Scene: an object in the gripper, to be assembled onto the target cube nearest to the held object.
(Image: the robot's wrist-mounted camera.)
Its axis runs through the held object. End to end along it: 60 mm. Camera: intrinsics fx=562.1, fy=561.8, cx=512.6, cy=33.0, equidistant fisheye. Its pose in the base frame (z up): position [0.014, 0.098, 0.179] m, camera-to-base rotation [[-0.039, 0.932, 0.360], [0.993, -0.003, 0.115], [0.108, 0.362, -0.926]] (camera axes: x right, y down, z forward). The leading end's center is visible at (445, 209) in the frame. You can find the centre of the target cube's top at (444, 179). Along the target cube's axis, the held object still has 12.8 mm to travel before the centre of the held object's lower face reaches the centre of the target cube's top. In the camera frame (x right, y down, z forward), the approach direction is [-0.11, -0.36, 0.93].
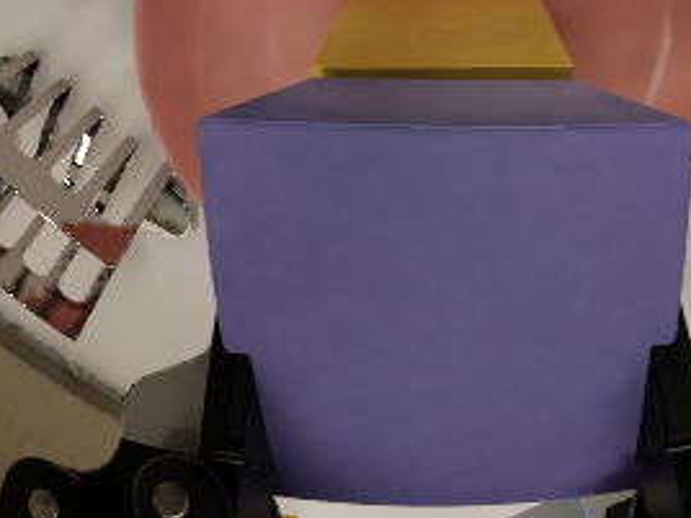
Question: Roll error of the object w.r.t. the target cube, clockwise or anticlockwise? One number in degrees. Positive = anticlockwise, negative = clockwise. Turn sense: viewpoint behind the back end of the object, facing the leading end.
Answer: -1
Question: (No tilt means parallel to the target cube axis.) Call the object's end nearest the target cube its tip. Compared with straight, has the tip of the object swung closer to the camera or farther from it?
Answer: farther
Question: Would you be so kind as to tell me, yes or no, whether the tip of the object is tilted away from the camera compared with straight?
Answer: Yes
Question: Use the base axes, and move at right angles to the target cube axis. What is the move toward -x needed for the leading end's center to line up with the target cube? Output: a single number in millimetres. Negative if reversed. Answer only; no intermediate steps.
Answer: -0.8
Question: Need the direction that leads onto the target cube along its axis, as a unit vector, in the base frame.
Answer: [0.00, 0.00, -1.00]
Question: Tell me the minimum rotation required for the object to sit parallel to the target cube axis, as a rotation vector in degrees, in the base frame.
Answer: [0, 21, 0]
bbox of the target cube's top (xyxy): [308, 65, 576, 265]
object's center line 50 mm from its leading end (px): (448, 318)
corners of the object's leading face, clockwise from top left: (311, 76), (580, 79), (570, 318), (324, 320)
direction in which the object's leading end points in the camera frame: [-0.12, 0.00, 0.99]
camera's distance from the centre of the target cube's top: 13.8 cm
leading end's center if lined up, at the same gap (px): (444, 212)
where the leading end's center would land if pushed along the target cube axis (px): (445, 176)
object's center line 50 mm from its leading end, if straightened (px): (451, 403)
